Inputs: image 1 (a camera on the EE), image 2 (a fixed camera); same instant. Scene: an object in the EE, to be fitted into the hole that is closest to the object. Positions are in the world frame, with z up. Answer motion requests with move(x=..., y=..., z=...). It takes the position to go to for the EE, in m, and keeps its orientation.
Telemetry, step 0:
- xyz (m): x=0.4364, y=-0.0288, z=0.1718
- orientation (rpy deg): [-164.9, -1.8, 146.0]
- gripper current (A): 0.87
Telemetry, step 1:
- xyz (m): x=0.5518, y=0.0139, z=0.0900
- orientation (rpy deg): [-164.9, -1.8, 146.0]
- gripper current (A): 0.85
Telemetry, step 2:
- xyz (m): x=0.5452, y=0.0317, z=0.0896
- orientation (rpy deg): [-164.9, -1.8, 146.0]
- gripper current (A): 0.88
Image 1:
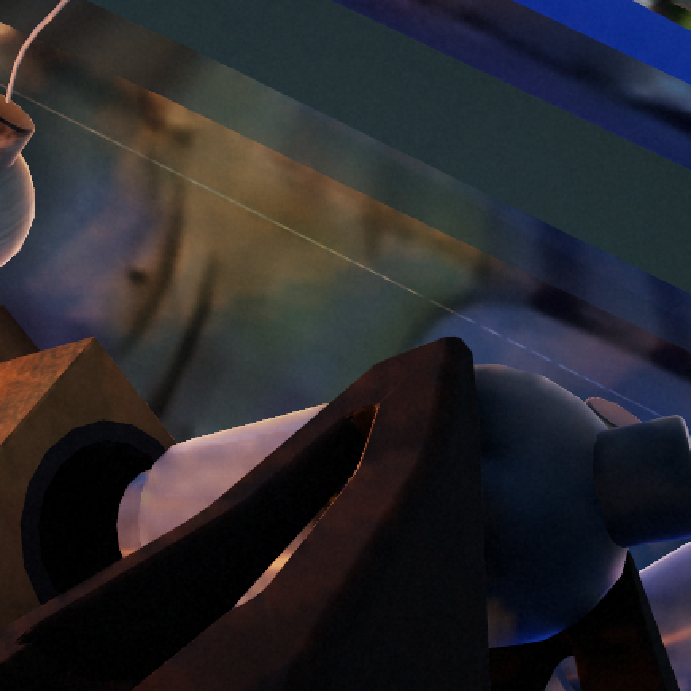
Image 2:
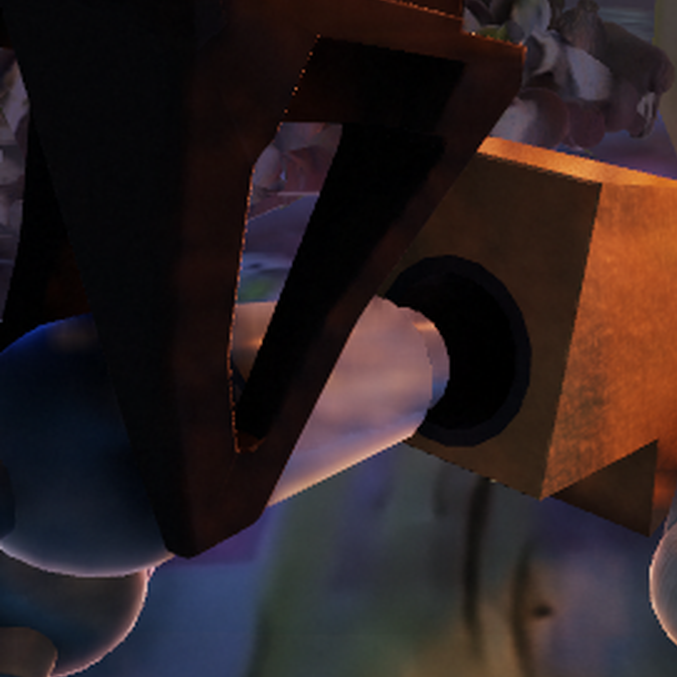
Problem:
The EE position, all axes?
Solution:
x=0.5452, y=0.0317, z=0.0896
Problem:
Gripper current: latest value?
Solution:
0.88 A
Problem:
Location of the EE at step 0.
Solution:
x=0.4364, y=-0.0288, z=0.1718
